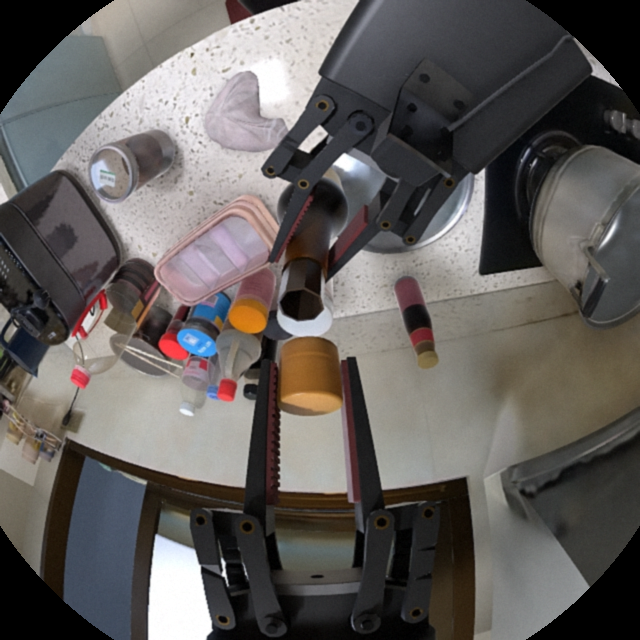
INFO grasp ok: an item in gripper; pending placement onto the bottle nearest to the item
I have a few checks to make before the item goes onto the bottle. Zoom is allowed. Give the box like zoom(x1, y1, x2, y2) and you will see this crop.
zoom(220, 240, 420, 440)
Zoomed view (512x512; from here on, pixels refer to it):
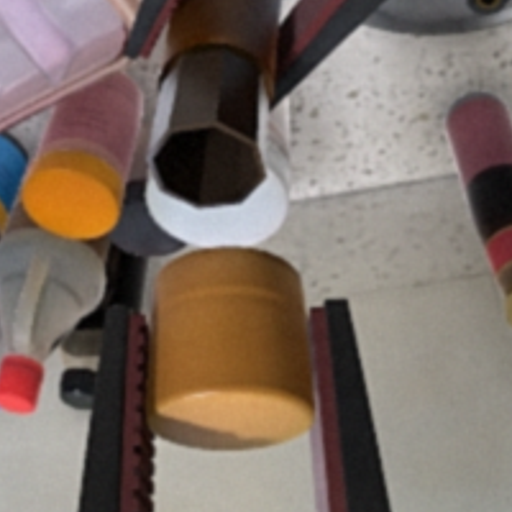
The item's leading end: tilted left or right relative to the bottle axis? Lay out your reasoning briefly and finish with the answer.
Leading end at [227, 288]
30 mm back along its center line: [231, 416]
If it were straight, that would be at [219, 412]
The difference has a component of 12.4 px right
At about 5.11 px/mm, that's 12.4 / 5.11 = 2.4 mm
Its rear end leans asin(2.4 / 30) = 5° that way, so its leading end points left
Final answer: Left
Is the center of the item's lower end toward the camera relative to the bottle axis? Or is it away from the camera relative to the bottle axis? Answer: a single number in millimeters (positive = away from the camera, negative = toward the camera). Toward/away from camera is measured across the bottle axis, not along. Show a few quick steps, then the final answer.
Leading end at [227, 288], bottle at [206, 168]
Gap along the axis ≈ 25.2 mm
Pushed straight on, it lands at [233, 205]
Its miss has a component of 34.4 px away from the camera
Scale that way ≈ 2.95 px/mm
Offset = 34.4 / 2.95 = 11.7 mm
Final answer: +11.7
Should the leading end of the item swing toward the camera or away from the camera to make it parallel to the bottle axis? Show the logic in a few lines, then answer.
If it were straight, the item would be seen about 54° from end-on
It's seen about 58° from end-on
Its rear end leans 58 - 54 = 4° away from the camera, so its leading end points toward the camera
Final answer: Away
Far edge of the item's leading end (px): [222, 325]
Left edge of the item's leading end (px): [152, 287]
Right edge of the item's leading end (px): [301, 289]
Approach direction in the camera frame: [0.03, -0.73, 0.69]
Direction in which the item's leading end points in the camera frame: [-0.05, -0.77, 0.63]
